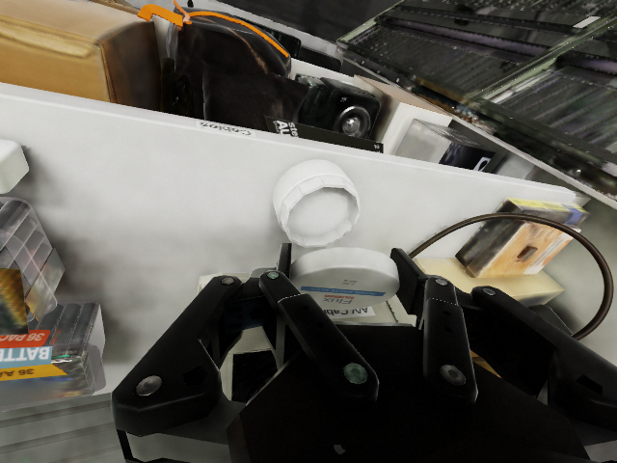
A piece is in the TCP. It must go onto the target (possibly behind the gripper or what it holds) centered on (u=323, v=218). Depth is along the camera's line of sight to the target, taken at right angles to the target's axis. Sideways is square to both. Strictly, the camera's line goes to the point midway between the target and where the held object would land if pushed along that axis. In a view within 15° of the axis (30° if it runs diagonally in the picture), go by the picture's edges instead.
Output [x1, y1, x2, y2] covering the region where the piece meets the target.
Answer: [230, 170, 440, 380]
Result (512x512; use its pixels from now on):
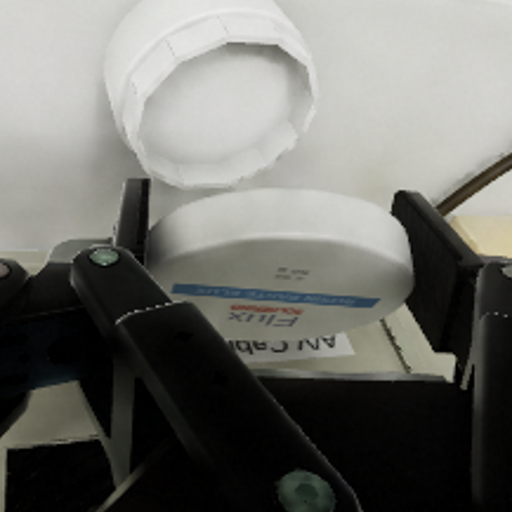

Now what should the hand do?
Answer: Swing the piece's tail end 20° right and 5° towards the camera, pivoting on its leading end. Shift the piece 5.0 mm right and 4.6 mm towards the camera. Then guide it straight on.
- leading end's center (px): (271, 251)
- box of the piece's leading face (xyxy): [141, 184, 406, 298]
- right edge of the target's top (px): (318, 75)
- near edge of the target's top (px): (193, 48)
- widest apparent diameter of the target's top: 199 px
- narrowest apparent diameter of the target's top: 140 px
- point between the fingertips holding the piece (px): (266, 210)
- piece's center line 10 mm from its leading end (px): (273, 289)
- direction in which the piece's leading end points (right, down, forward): [0.01, -0.82, 0.57]
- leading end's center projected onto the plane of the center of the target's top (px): (217, 137)
